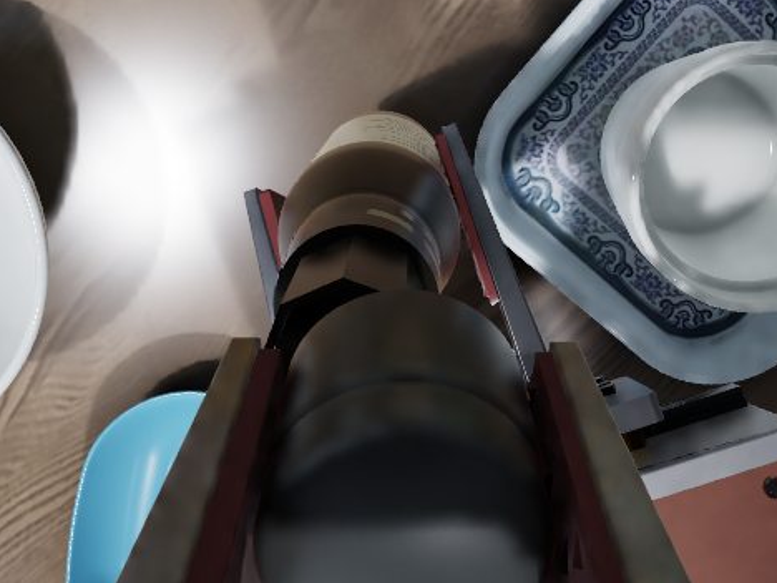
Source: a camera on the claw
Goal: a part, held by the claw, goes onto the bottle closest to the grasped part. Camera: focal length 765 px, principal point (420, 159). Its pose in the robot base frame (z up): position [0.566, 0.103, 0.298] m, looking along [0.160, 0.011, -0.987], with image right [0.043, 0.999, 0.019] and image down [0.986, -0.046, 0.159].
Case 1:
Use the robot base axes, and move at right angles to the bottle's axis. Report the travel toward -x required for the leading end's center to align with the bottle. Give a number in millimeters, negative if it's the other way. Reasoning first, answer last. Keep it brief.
Move to the right ≈ -8.4 mm, along [0.14, 0.99, 0.00]
Move away from the viewer ≈ 1.1 mm, along [0.99, -0.14, 0.00]
x: -8.4 × 0.14 + 1.1 × 0.99 = -0.1 mm
So: 0.1

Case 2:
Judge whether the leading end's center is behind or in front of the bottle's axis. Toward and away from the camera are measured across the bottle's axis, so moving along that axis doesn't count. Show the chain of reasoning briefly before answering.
Leading end at (404, 396), bottle at (346, 362)
Gap along the axis ≈ 11.7 mm
Pushed straight on, it lands at (404, 359)
Its miss has a component of 7.3 px toward the viewer
Scale that way ≈ 6.46 px/mm
Offset = 7.3 / 6.46 = 1.1 mm
So: in front

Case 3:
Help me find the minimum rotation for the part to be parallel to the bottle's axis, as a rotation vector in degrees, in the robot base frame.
[0, -8, 0]

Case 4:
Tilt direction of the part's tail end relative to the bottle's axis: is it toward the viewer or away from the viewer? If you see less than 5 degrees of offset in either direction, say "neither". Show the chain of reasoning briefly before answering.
If it were straight, the part would be seen about 26° from end-on
It's seen about 34° from end-on
Its tail end leans 34 - 26 = 8° away from the viewer, so its leading end points toward the viewer
So: away

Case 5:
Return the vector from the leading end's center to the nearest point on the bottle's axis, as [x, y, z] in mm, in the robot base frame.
[-0.1, -8.5, 0.0]

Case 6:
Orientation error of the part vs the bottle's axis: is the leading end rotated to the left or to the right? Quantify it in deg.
1 degree left
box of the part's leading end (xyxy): [285, 289, 522, 494]
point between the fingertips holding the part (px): (403, 417)
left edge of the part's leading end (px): (285, 388)
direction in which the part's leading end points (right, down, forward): [-0.02, -0.29, 0.96]
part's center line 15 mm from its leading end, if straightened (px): (404, 459)
